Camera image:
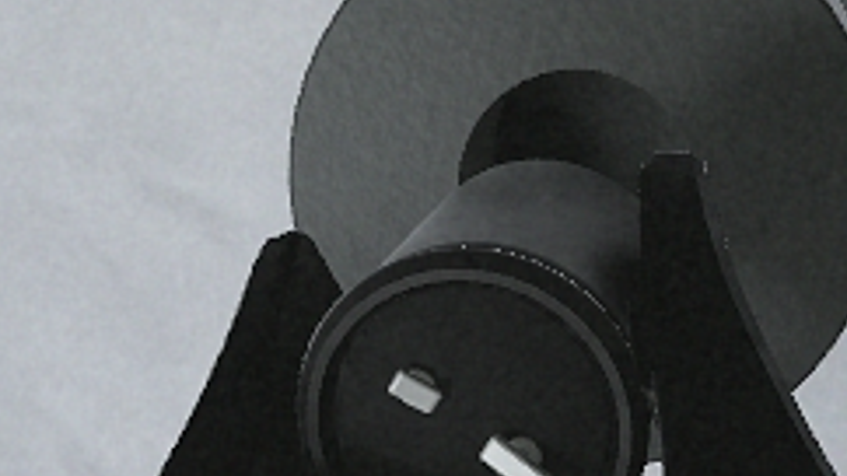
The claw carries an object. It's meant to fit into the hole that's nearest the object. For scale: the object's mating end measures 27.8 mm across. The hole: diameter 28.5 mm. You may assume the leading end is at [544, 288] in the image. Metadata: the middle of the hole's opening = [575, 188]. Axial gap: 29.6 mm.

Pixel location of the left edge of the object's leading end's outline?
[414, 281]
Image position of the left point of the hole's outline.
[457, 183]
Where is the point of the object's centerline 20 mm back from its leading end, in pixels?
[514, 343]
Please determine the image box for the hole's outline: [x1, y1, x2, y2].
[458, 68, 697, 304]
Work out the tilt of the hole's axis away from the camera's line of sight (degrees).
13
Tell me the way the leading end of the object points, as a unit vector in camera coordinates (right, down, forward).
[0.23, -0.26, 0.94]
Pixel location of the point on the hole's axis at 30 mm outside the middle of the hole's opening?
[541, 246]
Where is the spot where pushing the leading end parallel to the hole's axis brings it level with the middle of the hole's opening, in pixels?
[578, 226]
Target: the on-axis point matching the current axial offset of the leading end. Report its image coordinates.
[541, 245]
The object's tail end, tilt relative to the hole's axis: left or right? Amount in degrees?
0°
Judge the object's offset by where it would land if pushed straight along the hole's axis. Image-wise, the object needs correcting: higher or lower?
Higher
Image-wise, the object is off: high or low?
Low
